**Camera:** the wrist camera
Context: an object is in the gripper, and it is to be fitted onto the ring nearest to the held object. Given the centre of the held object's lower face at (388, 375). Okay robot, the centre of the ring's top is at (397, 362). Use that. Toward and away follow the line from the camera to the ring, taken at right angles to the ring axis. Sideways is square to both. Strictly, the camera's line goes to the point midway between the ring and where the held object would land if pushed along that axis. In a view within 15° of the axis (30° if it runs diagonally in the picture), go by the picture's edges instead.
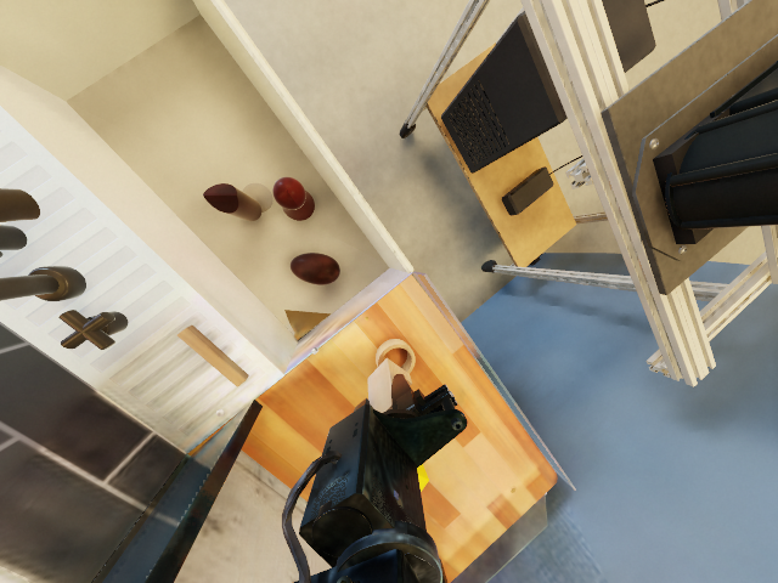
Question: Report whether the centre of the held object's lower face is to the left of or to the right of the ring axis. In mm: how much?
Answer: 13 mm left
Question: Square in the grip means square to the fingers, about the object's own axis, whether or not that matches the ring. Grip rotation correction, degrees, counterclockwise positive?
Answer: -13°
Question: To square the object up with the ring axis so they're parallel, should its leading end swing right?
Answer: no
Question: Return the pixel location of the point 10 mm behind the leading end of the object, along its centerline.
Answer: (389, 382)
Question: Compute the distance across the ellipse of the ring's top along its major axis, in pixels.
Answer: 39
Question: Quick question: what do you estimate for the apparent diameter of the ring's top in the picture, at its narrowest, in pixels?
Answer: 35
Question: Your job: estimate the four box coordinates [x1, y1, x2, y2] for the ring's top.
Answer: [377, 343, 415, 380]
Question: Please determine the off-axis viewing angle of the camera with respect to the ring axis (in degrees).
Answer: 30
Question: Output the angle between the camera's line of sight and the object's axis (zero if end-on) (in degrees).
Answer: 37
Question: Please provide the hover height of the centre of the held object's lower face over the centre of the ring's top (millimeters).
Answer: 14
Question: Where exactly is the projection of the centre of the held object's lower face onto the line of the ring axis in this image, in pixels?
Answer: (400, 369)
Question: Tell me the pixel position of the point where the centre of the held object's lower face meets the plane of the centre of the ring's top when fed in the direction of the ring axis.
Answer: (385, 368)
